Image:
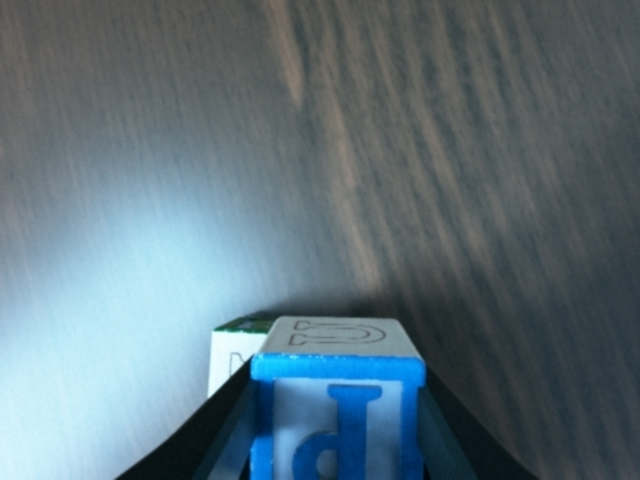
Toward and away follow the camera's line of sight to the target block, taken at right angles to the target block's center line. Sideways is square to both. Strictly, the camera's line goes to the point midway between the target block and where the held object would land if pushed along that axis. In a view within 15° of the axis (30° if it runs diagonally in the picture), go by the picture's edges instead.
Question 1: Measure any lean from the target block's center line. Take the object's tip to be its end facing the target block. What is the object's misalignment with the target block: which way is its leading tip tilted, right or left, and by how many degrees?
Left, 2.5 degrees

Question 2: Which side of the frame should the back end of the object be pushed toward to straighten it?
Left

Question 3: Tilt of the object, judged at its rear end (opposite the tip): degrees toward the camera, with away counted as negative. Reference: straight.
-6.1°

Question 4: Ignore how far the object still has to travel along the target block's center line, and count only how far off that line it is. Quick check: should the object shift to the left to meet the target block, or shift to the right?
It should shift to the left.

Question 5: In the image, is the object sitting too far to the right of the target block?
Yes

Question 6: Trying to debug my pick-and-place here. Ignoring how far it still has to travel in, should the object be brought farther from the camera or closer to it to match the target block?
Farther
